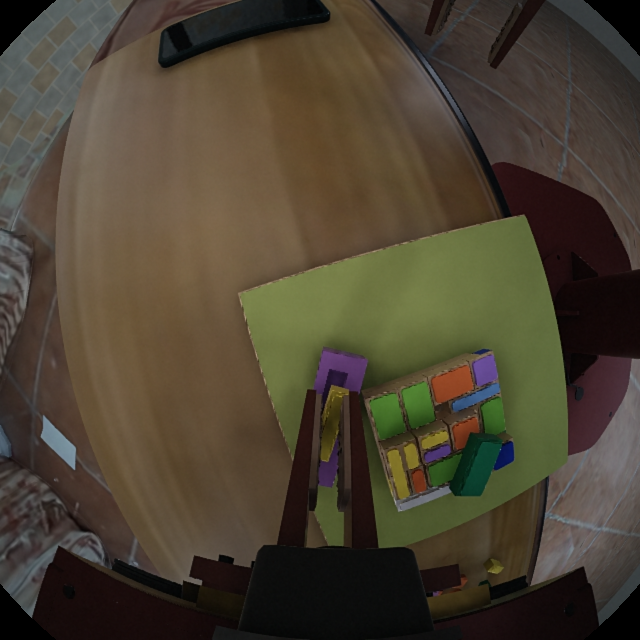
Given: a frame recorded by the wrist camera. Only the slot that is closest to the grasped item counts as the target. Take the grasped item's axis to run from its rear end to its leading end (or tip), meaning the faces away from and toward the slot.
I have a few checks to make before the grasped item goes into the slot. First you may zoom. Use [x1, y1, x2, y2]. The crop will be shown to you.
[230, 320, 410, 500]
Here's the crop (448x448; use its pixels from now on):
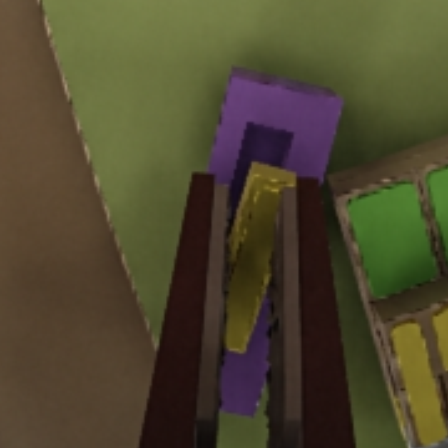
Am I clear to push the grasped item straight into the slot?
Not yet. Turn the grasped item 3° anticlockwise, as seen from its rear end. Move the grasped item 5.3 mm toward the viewer. Then slide it straight in.
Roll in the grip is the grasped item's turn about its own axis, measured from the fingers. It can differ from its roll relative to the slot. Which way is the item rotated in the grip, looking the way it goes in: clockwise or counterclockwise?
clockwise
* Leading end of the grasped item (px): [248, 249]
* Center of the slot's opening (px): [249, 211]
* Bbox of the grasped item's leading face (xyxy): [203, 161, 295, 330]
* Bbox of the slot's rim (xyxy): [205, 121, 294, 296]
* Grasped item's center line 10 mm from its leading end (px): [249, 269]
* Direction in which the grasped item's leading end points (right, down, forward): [0.02, 0.00, 1.00]
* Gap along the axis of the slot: 6.0 mm
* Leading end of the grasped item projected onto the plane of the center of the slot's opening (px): [247, 239]
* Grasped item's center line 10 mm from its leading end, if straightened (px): [249, 268]
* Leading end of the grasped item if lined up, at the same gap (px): [249, 221]
